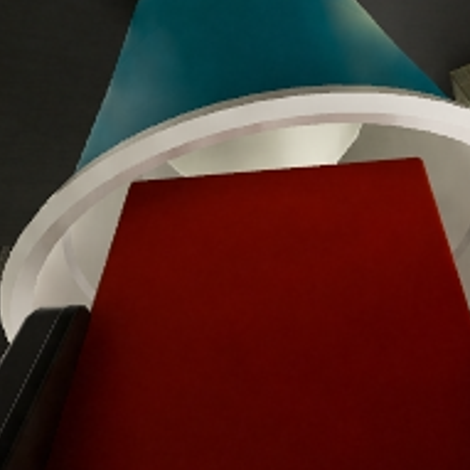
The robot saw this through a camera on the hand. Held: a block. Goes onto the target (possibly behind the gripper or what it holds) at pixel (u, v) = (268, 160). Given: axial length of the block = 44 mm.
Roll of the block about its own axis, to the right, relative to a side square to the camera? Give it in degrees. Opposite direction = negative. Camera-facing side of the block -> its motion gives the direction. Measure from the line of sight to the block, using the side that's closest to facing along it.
-6
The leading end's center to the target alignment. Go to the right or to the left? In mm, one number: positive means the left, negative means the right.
-0.1
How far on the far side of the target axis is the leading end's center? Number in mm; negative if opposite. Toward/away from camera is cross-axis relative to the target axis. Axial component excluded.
-12.5
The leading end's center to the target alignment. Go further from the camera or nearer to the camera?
Further
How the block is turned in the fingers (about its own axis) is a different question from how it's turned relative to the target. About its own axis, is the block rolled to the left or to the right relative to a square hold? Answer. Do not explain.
Left
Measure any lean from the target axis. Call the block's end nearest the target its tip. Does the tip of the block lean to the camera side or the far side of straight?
It leans to the far side, by 3°.
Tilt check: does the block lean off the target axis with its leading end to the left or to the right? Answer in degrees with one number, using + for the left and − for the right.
-9
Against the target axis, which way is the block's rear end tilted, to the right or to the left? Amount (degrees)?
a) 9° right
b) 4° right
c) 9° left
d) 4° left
c
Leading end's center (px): (287, 257)
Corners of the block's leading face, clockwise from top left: (129, 178), (422, 153), (413, 319), (193, 331)
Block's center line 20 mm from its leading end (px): (289, 373)
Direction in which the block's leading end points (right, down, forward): [0.03, -0.62, 0.79]
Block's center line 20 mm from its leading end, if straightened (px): (311, 373)
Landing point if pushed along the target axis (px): (260, 122)
